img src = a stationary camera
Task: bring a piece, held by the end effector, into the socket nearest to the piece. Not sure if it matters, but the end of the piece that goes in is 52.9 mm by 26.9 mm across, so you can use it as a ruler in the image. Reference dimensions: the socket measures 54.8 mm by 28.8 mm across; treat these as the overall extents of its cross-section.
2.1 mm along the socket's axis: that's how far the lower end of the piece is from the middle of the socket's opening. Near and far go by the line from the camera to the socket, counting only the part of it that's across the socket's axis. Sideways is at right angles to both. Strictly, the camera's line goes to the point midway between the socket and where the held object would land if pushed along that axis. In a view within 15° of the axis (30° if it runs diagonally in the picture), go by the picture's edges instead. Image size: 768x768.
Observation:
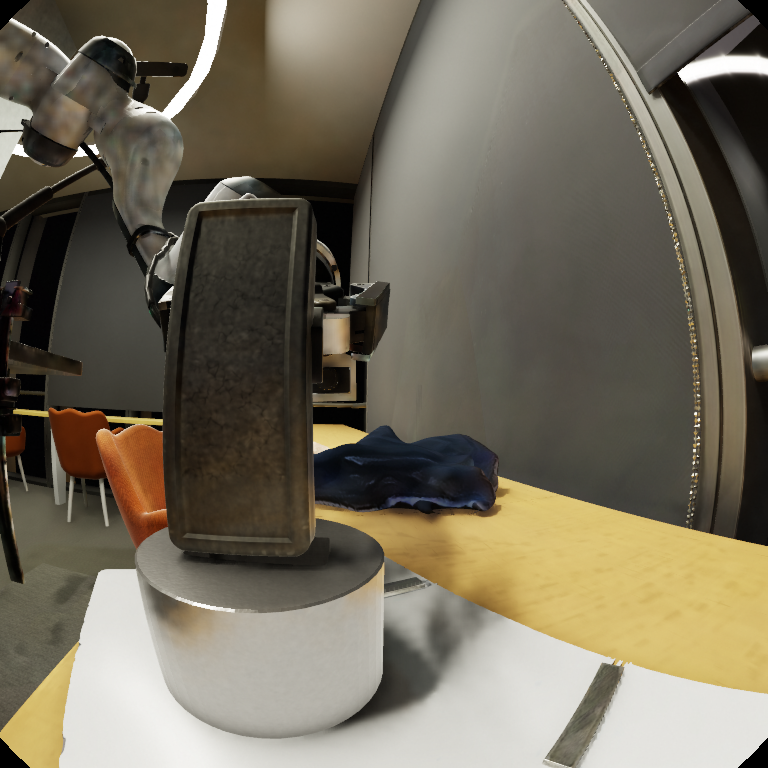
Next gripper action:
Swing the piece's upper end 2° towards the camera, pivoting on its bottom. Shift the piece 4.8 mm right and 3.9 mm away from the camera. Then push it straight in.
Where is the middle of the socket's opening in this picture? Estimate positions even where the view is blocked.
x=258, y=547
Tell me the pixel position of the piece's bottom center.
x=245, y=546
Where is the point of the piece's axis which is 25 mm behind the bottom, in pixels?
x=241, y=480
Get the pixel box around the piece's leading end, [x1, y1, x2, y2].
[175, 532, 310, 560]
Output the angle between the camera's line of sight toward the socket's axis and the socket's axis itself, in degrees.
68
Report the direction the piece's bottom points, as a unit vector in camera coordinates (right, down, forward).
[0.02, 0.99, -0.11]
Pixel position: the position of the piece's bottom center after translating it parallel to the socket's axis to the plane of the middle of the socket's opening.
x=246, y=551
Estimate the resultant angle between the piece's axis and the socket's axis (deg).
2
